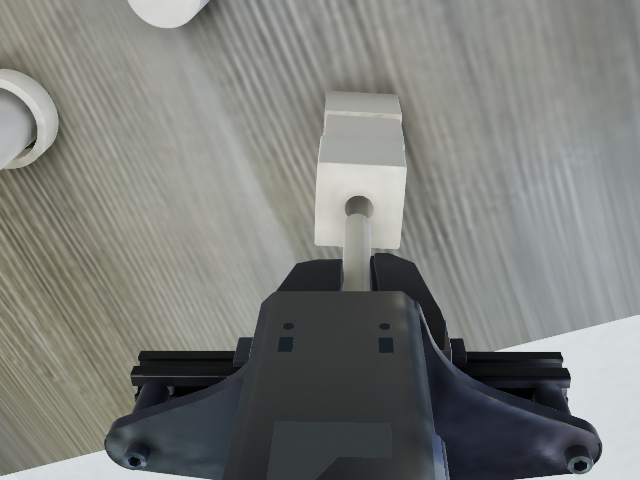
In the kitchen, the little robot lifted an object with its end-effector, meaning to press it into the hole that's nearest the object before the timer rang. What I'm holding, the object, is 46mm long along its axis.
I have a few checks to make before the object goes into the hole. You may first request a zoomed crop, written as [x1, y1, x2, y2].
[300, 180, 410, 290]
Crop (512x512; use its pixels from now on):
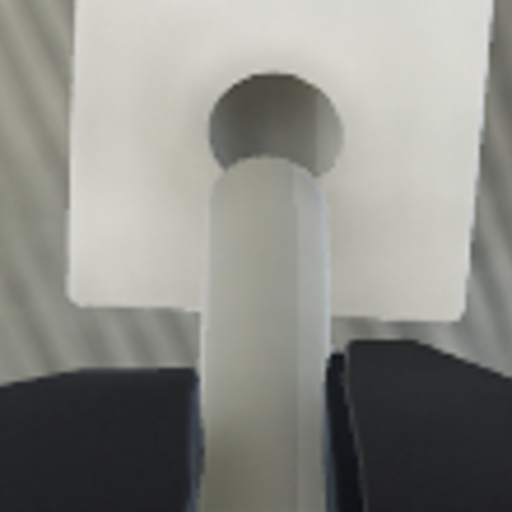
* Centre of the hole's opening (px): (274, 134)
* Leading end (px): (265, 207)
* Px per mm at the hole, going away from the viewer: 12.7
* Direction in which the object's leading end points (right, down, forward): [0.05, -0.49, 0.87]
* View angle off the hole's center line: 26°
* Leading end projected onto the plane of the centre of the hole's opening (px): (265, 193)
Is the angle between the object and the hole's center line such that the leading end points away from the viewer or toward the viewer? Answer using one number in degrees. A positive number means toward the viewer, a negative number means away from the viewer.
1
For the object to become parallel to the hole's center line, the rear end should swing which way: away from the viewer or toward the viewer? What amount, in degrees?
1° toward
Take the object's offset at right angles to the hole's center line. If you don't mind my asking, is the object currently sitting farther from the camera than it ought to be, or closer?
farther
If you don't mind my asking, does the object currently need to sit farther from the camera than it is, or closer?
closer
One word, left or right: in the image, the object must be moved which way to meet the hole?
right
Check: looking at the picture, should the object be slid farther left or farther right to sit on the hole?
Farther right
